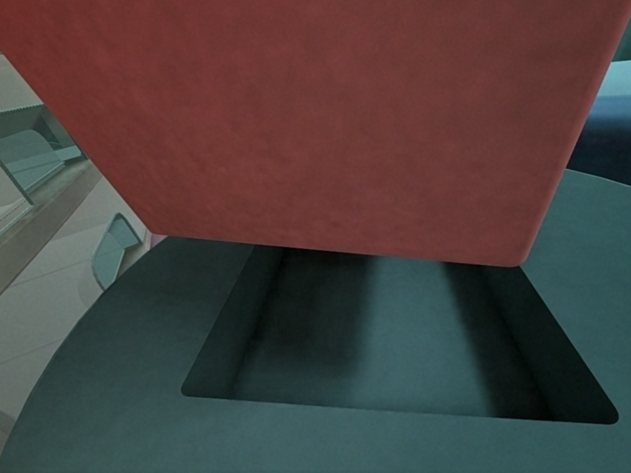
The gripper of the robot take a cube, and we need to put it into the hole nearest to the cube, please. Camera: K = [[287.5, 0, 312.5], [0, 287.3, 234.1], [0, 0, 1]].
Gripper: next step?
Tilt the cube's back end 10° away from the camera, pivoting on its bottom. Turn it 11° counterclockwise, as seen from its back end. Shift the cube 2 mm right and 11 mm toward the camera. Then slide it straight in.
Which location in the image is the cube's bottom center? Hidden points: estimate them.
[338, 150]
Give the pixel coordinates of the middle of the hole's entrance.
[362, 265]
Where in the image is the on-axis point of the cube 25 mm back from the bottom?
[318, 34]
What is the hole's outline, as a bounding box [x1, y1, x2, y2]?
[174, 190, 627, 425]
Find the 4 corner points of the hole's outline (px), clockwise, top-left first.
[272, 211], [468, 190], [627, 425], [174, 399]
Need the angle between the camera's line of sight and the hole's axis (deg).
50°
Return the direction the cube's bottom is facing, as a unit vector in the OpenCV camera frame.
[0.21, 0.71, 0.67]
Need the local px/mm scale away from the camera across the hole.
2.3
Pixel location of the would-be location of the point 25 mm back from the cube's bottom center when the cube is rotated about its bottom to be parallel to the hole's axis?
[320, 32]
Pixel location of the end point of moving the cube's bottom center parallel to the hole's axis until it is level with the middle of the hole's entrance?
[352, 244]
